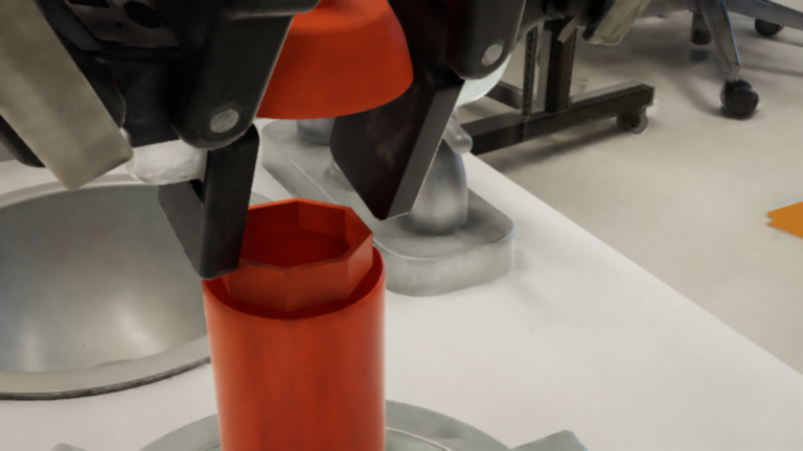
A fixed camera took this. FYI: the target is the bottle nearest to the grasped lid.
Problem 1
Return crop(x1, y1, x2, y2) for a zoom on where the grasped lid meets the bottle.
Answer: crop(60, 0, 480, 420)
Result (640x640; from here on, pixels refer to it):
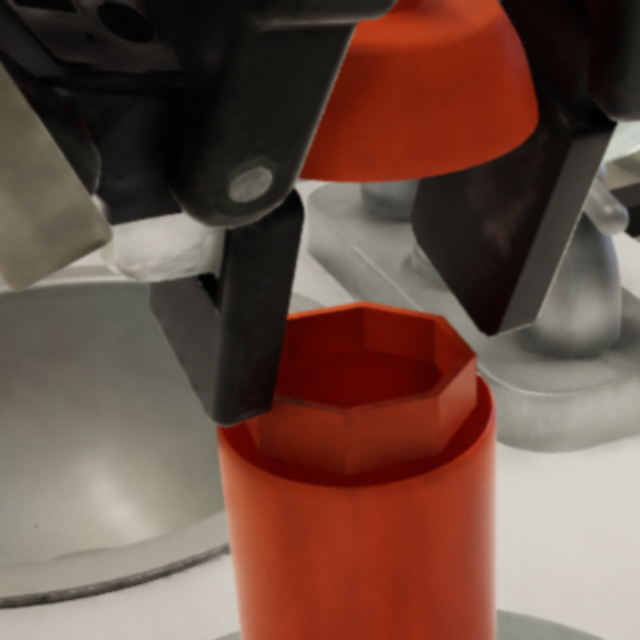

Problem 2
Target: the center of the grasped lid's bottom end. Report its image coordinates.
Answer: (377, 122)

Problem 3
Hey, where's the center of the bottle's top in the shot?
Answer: (353, 354)

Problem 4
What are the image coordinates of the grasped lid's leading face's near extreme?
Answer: (381, 183)

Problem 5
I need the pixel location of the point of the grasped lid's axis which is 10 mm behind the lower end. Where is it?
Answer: (372, 33)

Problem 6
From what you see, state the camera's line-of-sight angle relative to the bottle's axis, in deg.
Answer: 62.4

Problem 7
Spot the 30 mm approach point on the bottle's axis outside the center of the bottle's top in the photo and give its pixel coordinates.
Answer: (342, 117)

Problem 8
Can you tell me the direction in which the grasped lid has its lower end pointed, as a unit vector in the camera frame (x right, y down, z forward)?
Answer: [0.01, 0.88, 0.48]

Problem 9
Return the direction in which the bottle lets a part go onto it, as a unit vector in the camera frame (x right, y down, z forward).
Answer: [-0.01, 0.89, 0.46]

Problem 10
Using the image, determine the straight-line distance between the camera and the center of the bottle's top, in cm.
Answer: 17.6 cm

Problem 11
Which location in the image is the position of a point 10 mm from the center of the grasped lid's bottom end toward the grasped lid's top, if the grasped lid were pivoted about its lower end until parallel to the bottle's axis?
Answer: (374, 32)

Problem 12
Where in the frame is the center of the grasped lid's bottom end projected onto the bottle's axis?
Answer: (342, 112)

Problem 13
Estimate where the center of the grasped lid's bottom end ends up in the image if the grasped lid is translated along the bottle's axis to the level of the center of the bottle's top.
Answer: (385, 367)

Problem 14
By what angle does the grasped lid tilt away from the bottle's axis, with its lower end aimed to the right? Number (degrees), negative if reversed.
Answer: 1.2

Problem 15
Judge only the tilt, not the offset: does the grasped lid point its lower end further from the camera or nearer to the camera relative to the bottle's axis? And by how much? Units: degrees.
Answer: 0.9 deg further

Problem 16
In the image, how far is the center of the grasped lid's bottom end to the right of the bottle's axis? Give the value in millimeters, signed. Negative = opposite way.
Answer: 3.8

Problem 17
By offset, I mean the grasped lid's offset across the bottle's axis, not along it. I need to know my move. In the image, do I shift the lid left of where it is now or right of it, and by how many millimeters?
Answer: Left of it, 3.8 mm

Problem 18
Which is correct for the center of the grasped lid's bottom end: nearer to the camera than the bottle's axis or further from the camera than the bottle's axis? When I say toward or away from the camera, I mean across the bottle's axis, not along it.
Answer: Nearer
